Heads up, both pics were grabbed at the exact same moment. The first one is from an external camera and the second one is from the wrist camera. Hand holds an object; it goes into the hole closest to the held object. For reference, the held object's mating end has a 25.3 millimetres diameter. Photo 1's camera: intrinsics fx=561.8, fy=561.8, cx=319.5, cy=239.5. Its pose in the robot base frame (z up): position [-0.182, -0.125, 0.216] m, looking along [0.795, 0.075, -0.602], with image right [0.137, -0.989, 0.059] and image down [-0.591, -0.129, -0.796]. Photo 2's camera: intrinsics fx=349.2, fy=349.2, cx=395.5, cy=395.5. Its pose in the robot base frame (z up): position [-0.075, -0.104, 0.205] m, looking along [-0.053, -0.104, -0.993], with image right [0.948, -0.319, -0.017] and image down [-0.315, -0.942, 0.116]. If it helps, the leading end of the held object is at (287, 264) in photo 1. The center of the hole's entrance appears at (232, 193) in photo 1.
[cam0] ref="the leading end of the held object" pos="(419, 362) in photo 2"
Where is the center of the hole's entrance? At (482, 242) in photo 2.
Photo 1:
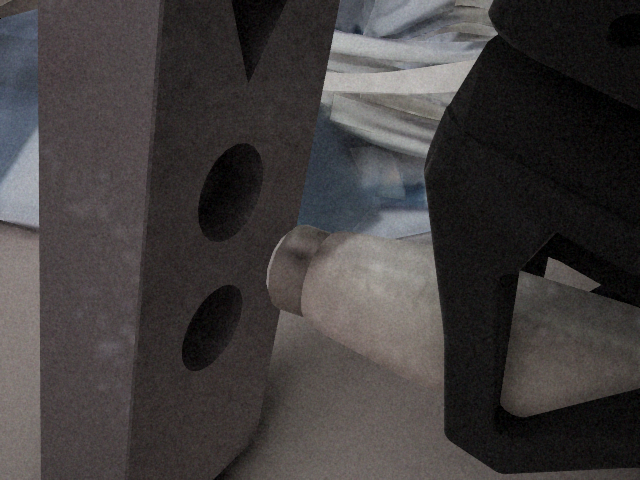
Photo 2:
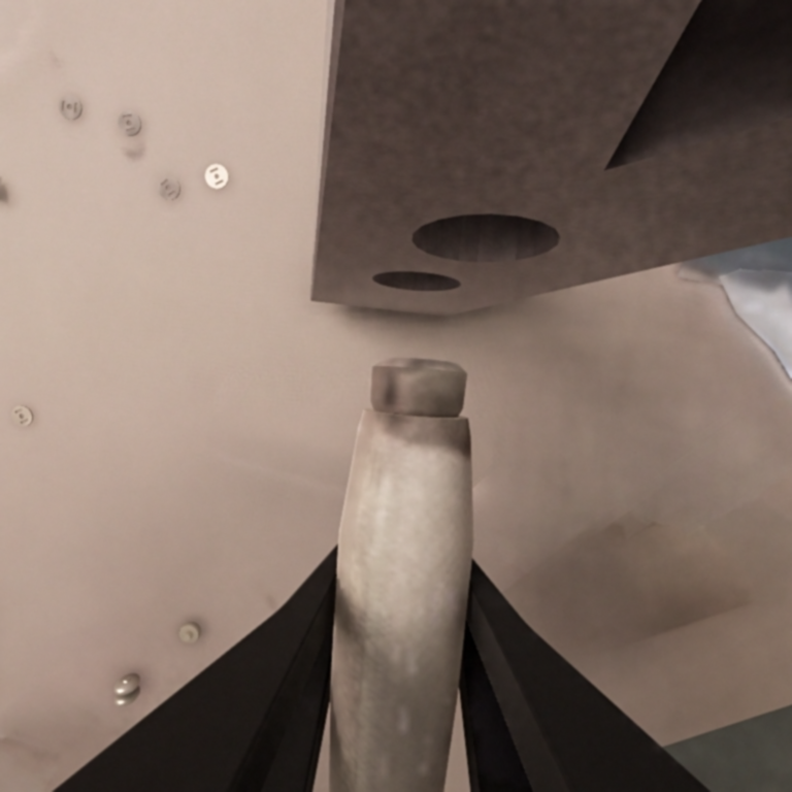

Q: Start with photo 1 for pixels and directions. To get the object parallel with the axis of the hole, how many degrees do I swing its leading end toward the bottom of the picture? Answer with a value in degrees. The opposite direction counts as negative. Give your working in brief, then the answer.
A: Leading end at (287, 264)
50 mm back along its center line: (476, 330)
If it were straight, that would be at (472, 346)
The difference has a component of 16.6 px toward the top of the picture
At about 4.51 px/mm, that's 16.6 / 4.51 = 3.7 mm
Its rear end leans asin(3.7 / 50) = 4° that way, so its leading end points toward the bottom of the picture
=> -4
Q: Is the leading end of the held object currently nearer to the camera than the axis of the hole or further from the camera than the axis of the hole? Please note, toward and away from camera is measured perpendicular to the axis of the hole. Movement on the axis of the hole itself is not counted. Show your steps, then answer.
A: Photo 1: leading end at (287, 264), hole at (232, 193)
Photo 2: leading end at (419, 362), hole at (482, 242)
Let g be the gap along the axis, d the offset away from photo 1's camera, and s the offset downward in photo 1
s ≈ 12.0 mm
In photo 1 it looks 19.5 mm out along the axis: 0.85 g + 0.53 d - 0.02 s = 19.5
In photo 2 it looks -11.6 mm across the axis (right is positive): 0.6 d - 0.8 s = -11.6
Solving: g = 25.3 mm, d = -3.3 mm
=> Nearer
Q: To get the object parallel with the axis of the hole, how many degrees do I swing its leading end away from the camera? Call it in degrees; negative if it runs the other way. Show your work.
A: If it were straight, the object would be seen about 66° from end-on
It's seen about 62° from end-on
Its rear end leans 66 - 62 = 4° nearer to the camera, so its leading end points further from the camera
=> -4
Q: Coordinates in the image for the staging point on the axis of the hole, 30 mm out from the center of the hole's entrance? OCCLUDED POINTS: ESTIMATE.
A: (324, 230)
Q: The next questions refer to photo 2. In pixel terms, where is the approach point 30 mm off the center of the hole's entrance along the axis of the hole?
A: (468, 387)
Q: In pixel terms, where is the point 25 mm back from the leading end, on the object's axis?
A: (411, 468)
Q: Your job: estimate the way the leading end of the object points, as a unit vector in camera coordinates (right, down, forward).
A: [0.08, -1.00, -0.02]
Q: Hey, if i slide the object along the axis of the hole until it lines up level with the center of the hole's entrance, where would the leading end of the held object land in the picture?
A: (429, 248)
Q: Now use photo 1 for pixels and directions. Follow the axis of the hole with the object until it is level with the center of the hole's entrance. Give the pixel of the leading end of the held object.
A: (209, 230)
